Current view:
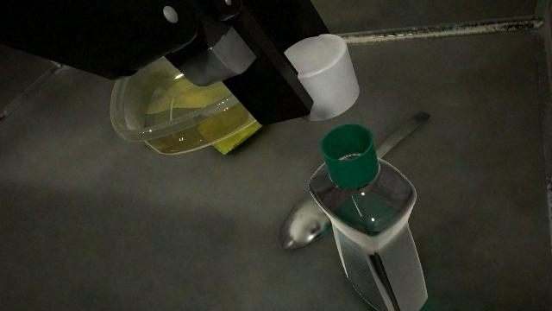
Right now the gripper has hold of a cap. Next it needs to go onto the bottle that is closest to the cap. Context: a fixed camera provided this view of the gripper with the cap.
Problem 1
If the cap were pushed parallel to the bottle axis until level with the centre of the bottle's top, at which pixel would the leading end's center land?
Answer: (338, 142)
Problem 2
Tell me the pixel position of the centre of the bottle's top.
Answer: (346, 142)
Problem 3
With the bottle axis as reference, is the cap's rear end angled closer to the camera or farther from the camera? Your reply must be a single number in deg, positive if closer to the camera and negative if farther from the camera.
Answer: -1
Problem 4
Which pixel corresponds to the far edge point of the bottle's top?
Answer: (341, 125)
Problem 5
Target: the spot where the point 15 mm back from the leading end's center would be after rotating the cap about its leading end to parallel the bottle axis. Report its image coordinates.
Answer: (315, 61)
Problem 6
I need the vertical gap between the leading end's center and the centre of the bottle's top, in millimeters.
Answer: 22.0 mm
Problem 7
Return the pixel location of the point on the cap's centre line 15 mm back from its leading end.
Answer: (312, 62)
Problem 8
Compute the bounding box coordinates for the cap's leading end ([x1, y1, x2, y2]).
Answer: [294, 77, 359, 121]
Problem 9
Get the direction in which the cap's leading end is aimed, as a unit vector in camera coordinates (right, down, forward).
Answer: [0.36, 0.67, 0.65]
